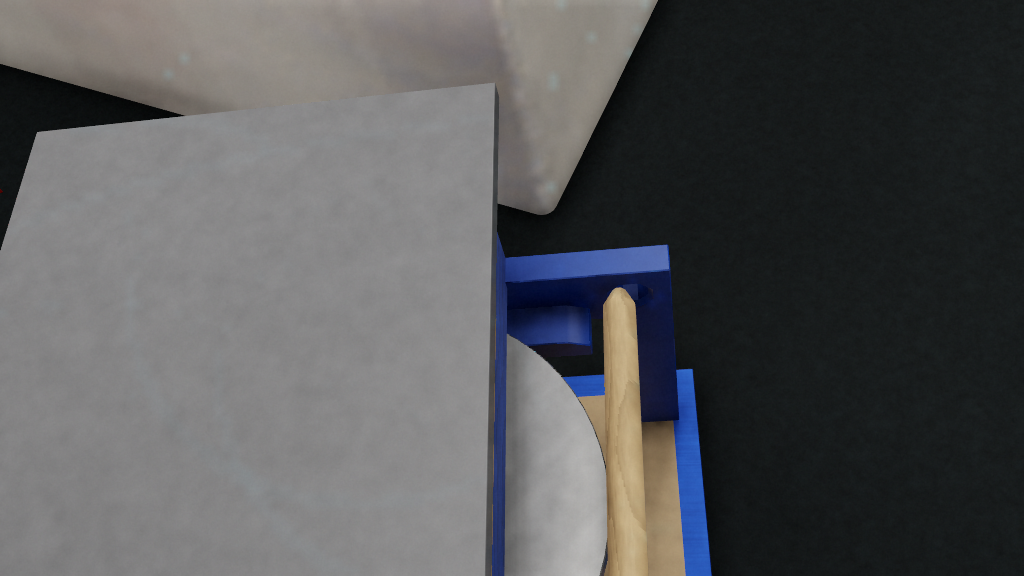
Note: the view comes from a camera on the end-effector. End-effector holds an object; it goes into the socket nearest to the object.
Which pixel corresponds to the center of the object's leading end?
(618, 291)

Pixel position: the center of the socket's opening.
(630, 295)

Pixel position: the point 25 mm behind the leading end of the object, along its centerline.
(621, 367)

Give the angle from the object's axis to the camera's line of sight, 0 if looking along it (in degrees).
46

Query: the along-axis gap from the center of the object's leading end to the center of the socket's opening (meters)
0.0026

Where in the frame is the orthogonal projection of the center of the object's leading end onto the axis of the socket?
(630, 304)

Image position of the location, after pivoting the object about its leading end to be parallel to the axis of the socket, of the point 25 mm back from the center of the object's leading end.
(623, 381)

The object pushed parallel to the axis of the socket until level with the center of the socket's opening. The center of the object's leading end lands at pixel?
(618, 282)

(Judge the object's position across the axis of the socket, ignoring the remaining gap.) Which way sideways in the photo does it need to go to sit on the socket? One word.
right

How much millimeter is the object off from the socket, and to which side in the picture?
2.8 mm to the left

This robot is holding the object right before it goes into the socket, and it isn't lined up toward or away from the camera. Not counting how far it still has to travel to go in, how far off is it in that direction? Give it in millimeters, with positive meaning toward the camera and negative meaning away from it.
+7.1 mm

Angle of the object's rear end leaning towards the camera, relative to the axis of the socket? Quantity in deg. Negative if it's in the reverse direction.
14

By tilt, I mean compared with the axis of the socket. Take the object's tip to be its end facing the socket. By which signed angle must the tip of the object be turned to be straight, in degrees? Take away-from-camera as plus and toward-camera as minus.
-14°
